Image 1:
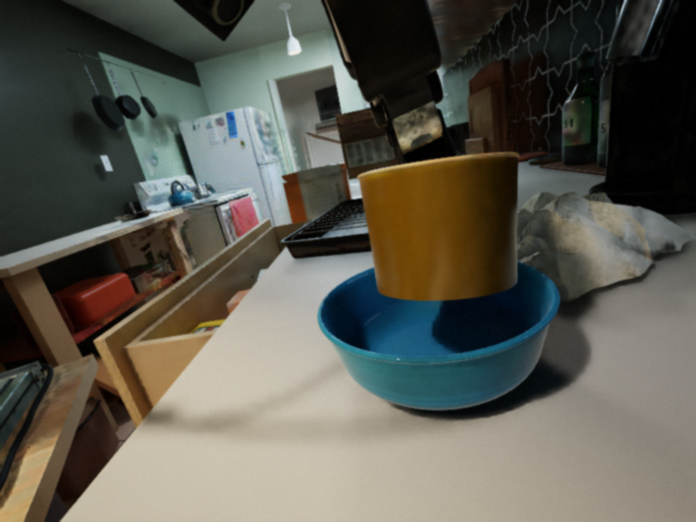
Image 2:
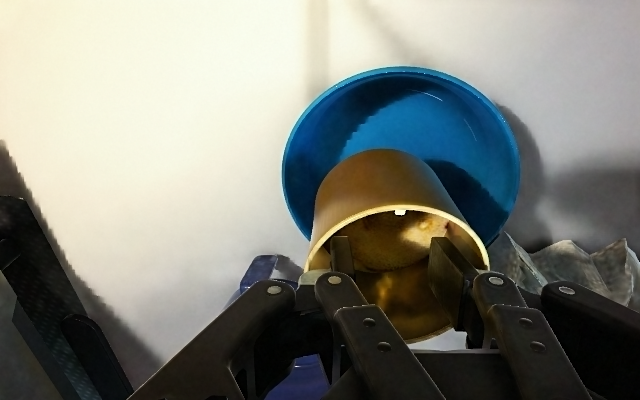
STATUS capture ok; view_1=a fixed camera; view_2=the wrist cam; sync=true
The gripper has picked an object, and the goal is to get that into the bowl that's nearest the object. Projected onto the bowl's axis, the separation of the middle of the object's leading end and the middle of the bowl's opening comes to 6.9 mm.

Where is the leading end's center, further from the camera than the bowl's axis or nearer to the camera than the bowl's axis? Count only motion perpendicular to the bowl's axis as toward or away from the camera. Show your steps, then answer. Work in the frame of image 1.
Image 1: leading end at (443, 282), bowl at (427, 291)
Image 2: leading end at (378, 207), bowl at (394, 187)
Let g be the gap along the axis, d the offset away from image 1's camera, and s the offset to the right in image 1
s ≈ 8.5 mm
In image 1 it looks 3.3 mm out along the axis: 0.91 g + 0.42 d - 0.01 s = 3.3
In image 2 it looks -7.7 mm across the axis (right is positive): 1.0 d - 0.09 s = -7.7
Solving: g = 6.9 mm, d = -6.9 mm
Answer: Nearer

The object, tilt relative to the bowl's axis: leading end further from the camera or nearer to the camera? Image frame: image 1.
Nearer

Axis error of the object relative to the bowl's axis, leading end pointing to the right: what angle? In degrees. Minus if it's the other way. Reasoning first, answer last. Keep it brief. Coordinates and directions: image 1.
Leading end at (443, 282)
50 mm back along its center line: (436, 179)
If it were straight, that would be at (431, 180)
The difference has a component of 5.3 px to the right
At about 2.27 px/mm, that's 5.3 / 2.27 = 2.3 mm
Its back end leans asin(2.3 / 50) = 3° that way, so its leading end points to the left
Answer: -3
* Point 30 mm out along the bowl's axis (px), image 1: (419, 236)
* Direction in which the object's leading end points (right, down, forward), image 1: [0.12, 0.98, 0.17]
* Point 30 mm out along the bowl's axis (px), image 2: (394, 218)
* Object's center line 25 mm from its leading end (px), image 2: (384, 237)
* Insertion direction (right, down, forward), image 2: [0.17, -0.47, 0.86]
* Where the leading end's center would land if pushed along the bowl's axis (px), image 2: (379, 201)
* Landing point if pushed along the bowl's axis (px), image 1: (444, 295)

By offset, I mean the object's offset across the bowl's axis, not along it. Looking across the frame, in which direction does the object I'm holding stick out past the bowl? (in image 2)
To the left.

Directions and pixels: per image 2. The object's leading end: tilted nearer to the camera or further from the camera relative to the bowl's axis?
Nearer
